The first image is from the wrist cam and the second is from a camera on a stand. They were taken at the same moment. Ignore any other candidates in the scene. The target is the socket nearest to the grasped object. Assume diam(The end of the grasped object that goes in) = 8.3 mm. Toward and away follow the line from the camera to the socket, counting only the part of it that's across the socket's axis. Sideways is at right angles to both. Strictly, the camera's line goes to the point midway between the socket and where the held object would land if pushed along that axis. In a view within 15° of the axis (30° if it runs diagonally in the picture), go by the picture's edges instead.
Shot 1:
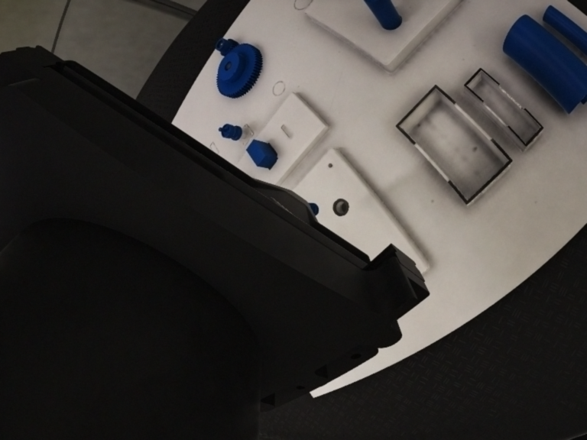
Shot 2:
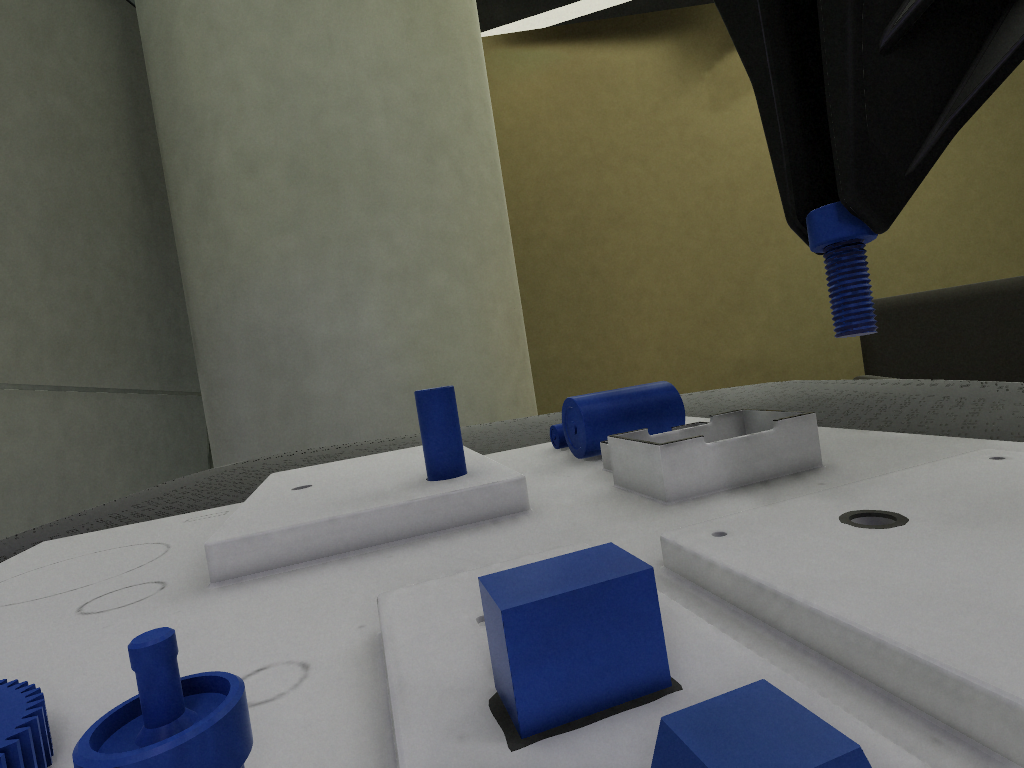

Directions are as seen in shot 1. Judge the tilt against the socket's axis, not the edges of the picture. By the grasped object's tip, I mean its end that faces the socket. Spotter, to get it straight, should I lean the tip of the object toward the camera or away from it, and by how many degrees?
Toward the camera, 6°
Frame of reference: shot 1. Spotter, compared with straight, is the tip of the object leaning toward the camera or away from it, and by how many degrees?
Away from the camera, 6°
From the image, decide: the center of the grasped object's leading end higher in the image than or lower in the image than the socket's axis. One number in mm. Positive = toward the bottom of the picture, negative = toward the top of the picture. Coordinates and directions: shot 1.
2
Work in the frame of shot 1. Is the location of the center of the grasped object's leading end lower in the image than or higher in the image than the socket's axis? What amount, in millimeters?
lower, 2 mm
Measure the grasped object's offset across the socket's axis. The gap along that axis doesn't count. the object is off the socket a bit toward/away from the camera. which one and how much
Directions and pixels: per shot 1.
toward, 2 mm
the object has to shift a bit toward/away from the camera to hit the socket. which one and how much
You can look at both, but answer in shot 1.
away, 2 mm
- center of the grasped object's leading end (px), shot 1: (312, 209)
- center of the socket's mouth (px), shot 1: (340, 207)
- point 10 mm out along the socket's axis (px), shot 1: (334, 207)
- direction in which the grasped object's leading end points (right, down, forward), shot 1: [0.51, -0.05, 0.86]
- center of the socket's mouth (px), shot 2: (872, 518)
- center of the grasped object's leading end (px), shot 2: (856, 335)
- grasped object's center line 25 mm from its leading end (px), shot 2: (841, 222)
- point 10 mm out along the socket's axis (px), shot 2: (866, 473)
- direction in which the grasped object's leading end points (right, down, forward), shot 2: [0.10, 0.99, -0.06]
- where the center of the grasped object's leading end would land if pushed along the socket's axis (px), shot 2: (879, 516)
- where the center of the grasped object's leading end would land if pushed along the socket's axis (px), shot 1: (342, 209)
